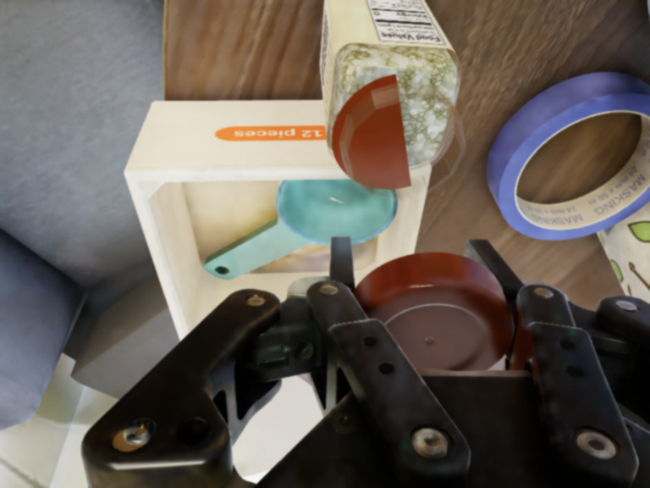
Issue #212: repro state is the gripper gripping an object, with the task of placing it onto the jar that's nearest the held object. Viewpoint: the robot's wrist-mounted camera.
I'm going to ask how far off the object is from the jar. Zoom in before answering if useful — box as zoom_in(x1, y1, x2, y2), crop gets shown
zoom_in(170, 30, 550, 410)
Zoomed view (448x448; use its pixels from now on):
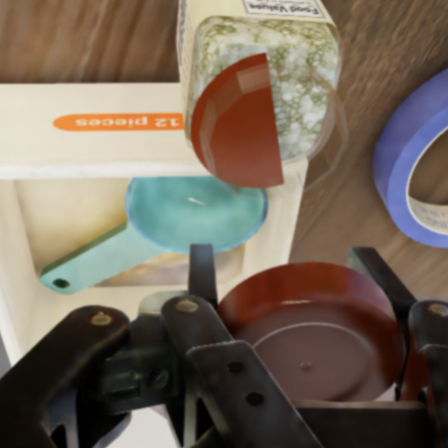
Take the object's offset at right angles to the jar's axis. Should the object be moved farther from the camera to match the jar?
No
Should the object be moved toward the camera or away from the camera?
toward the camera
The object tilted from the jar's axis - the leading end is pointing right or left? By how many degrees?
Right, 2°
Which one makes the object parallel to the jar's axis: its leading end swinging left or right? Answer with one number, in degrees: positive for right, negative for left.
-2
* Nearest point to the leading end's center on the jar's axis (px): x=308, y=256
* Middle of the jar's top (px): x=275, y=145
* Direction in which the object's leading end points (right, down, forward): [0.01, -0.62, 0.79]
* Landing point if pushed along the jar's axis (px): x=270, y=219
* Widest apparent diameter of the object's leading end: 185 px
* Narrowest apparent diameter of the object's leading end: 126 px
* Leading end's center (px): x=298, y=331
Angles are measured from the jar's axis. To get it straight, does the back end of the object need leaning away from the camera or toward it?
Away from the camera
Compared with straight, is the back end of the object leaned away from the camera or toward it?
Toward the camera
